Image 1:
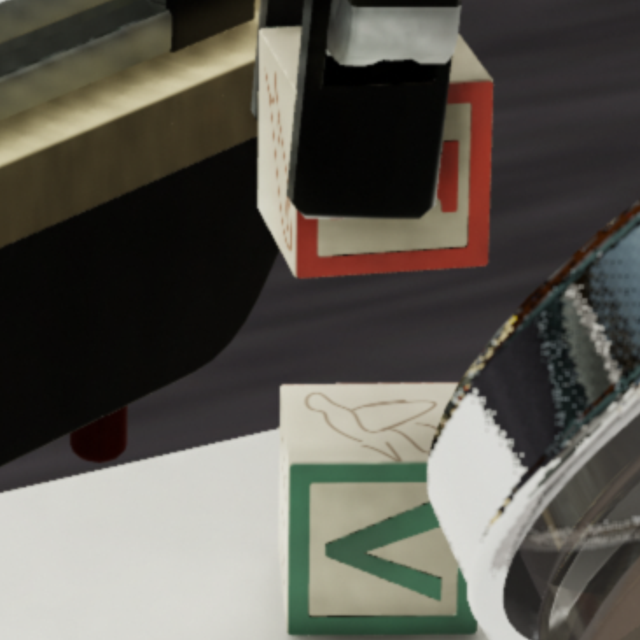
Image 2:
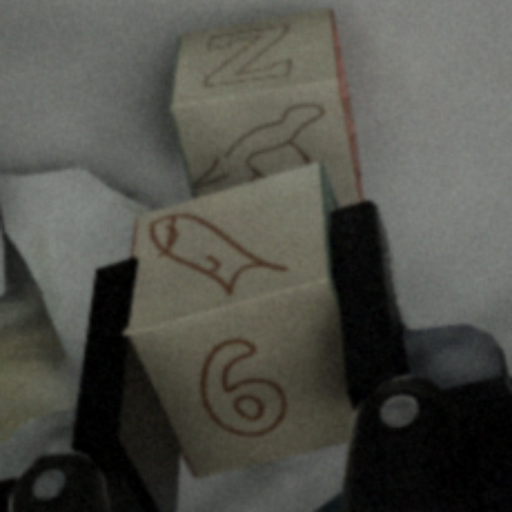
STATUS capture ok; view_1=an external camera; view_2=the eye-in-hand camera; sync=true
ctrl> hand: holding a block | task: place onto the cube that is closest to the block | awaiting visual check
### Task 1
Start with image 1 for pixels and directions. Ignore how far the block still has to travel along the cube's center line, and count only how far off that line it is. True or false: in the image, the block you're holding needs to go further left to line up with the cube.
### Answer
False

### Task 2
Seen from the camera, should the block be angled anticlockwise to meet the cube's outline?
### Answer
No

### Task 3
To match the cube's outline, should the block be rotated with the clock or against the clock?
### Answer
with

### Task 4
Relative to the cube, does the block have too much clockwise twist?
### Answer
No.

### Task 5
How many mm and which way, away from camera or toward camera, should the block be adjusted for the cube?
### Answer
1.4 mm away from the camera.
